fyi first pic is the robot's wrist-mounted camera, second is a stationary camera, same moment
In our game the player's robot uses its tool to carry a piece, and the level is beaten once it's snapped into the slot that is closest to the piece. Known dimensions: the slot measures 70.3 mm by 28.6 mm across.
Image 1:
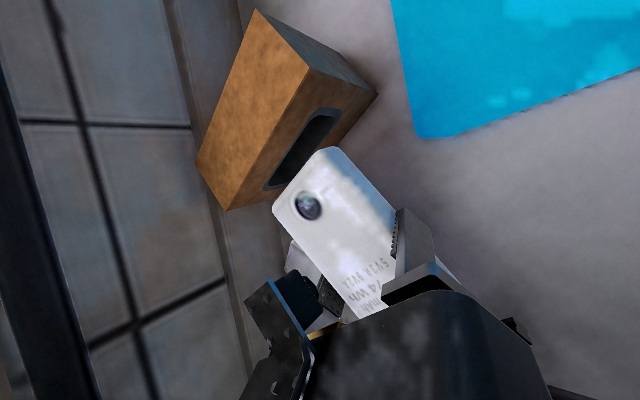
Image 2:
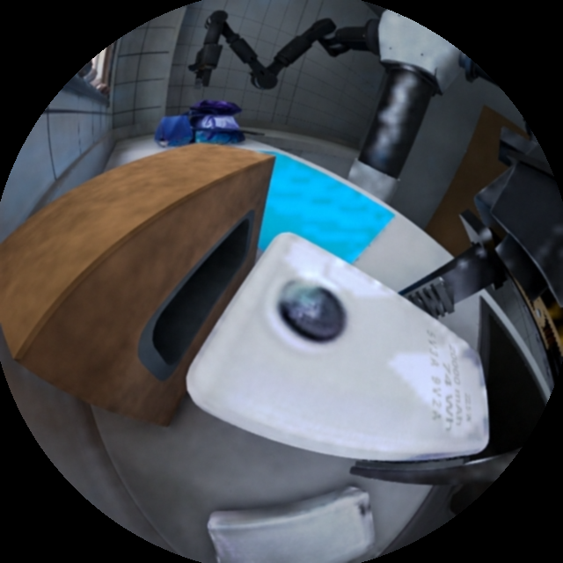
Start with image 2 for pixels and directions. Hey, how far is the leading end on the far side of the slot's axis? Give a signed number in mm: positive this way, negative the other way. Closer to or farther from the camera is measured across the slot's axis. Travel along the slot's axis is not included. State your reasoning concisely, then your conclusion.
Image 2: leading end at [235, 300], slot at [212, 281]
Image 1: leading end at [299, 176], slot at [299, 154]
Let g be the gap along the axis, d the offset away from image 2's camera, and s the offset downward in image 2
s ≈ 3.1 mm
In image 2 it looks 9.3 mm out along the axis: 0.93 g + 0.36 d - 0.01 s = 9.3
In image 1 it looks -10.7 mm across the axis (right is positive): 0.94 d - 0.34 s = -10.7
Solving: g = 14.0 mm, d = -10.3 mm
Final answer: -10.3

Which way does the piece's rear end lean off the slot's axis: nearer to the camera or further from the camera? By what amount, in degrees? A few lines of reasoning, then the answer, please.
If it were straight, the piece would be seen about 77° from end-on
It's seen about 83° from end-on
Its rear end leans 83 - 77 = 6° further from the camera, so its leading end points nearer to the camera
Final answer: further, 6°

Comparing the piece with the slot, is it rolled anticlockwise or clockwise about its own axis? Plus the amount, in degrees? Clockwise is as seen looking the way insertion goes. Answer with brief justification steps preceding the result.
Across its leading end, its midline runs from [183, 385] to [269, 248]
Matched to the slot, that would run from [183, 384] to [269, 250]
So it's rolled about 2° anticlockwise
Final answer: anticlockwise, 2°

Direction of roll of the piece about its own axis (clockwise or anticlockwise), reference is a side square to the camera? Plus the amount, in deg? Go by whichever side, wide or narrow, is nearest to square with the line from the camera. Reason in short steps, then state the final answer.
Across its leading end, its midline runs from [183, 385] to [269, 248]
Square to the camera, that would run from [195, 380] to [279, 222]
So it's rolled about 33° clockwise
Final answer: clockwise, 33°

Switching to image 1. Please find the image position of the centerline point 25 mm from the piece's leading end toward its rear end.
[321, 203]

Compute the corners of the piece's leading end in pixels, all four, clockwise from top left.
[315, 148], [332, 144], [286, 197], [269, 206]

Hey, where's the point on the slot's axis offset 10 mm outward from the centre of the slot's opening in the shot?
[307, 164]

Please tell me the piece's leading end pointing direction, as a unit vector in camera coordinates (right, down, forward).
[-0.65, -0.76, 0.11]

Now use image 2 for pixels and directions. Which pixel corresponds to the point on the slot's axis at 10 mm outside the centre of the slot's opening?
[235, 290]

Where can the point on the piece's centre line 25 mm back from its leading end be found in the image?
[303, 334]

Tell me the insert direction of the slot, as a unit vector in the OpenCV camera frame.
[-0.94, -0.35, 0.04]

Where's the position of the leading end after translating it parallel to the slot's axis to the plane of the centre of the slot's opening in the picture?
[199, 285]

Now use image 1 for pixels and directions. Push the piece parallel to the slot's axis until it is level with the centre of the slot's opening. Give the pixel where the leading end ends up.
[288, 162]
